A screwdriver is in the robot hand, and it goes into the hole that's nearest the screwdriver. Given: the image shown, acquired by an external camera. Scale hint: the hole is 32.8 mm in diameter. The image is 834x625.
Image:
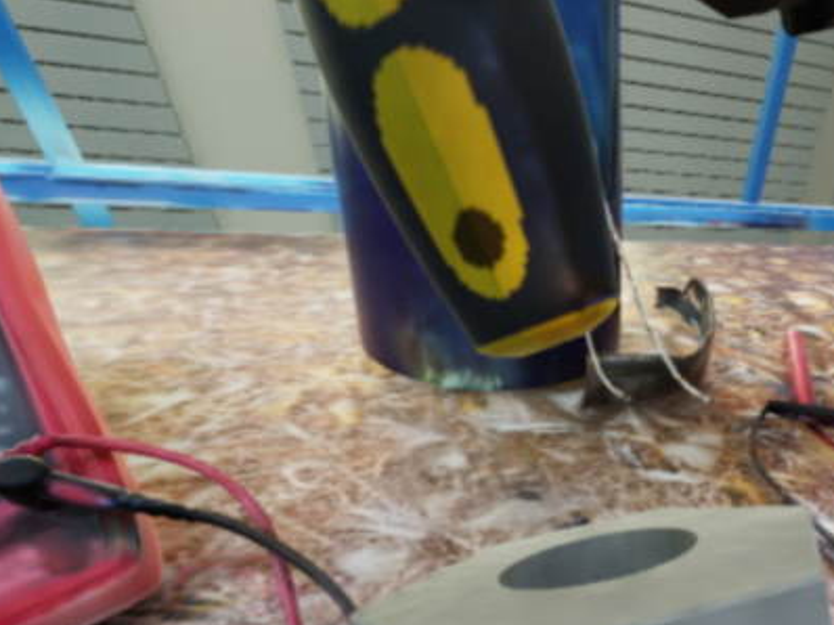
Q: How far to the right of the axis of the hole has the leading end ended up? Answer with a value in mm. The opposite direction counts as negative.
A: 0.0
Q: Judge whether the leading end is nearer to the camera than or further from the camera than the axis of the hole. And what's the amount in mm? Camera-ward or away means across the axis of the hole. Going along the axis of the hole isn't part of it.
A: Further, 3.6 mm
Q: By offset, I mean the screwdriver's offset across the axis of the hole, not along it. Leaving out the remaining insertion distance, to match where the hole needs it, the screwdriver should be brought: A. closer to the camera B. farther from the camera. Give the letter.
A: A
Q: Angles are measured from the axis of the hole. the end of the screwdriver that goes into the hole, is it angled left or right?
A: right
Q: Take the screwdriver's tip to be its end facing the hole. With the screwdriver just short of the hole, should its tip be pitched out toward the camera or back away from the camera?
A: Out toward the camera
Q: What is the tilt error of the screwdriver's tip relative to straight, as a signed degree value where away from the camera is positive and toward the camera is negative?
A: +13.6°
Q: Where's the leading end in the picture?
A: (555, 343)
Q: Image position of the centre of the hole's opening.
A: (599, 554)
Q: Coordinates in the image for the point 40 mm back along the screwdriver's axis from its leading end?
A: (442, 46)
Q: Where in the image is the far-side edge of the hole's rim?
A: (595, 536)
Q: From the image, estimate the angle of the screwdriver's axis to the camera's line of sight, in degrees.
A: 88.1 degrees
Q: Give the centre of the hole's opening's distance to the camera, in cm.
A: 8.1 cm
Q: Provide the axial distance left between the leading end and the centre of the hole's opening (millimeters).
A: 35.0 mm
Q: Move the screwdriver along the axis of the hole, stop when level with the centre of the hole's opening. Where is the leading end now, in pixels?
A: (597, 549)
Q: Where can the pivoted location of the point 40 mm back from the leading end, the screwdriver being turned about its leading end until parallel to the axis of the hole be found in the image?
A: (501, 78)
